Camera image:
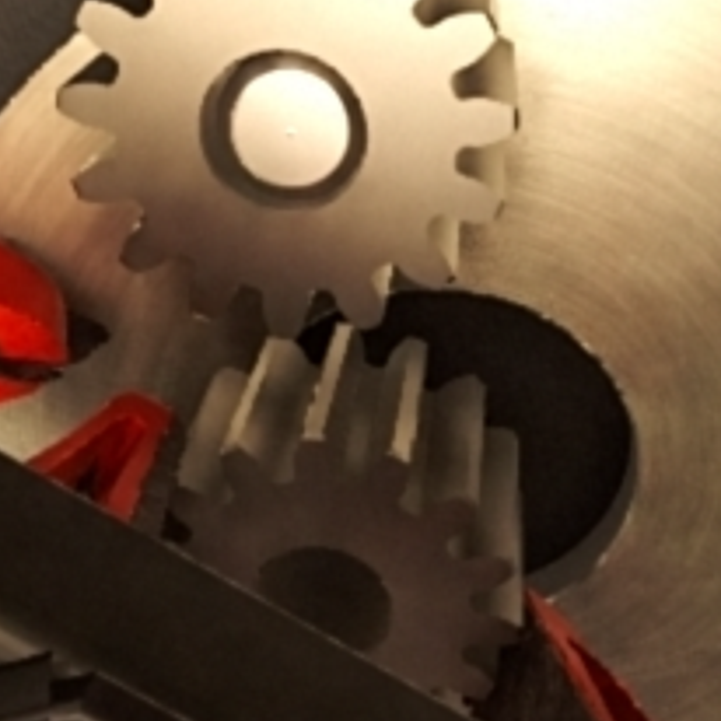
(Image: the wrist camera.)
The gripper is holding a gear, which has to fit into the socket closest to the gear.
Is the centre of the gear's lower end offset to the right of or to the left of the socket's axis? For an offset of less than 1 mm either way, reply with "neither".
Left

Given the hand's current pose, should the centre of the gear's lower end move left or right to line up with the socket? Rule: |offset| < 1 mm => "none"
Right

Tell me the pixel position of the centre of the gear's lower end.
[351, 474]

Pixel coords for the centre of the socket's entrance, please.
[435, 469]

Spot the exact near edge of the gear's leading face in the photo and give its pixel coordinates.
[368, 323]

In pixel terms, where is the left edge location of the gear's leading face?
[185, 450]

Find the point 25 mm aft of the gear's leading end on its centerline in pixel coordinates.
[322, 602]

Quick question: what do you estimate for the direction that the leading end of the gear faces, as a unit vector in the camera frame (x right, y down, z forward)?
[0.14, -0.44, 0.88]

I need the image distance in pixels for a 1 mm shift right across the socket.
7.9

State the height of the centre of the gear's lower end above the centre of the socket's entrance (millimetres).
4 mm

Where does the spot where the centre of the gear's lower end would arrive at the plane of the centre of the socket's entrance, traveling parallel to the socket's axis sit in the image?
[354, 456]

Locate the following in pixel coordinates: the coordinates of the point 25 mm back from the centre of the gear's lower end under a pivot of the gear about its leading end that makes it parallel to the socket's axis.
[327, 604]

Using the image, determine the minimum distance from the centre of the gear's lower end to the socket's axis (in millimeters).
10 mm
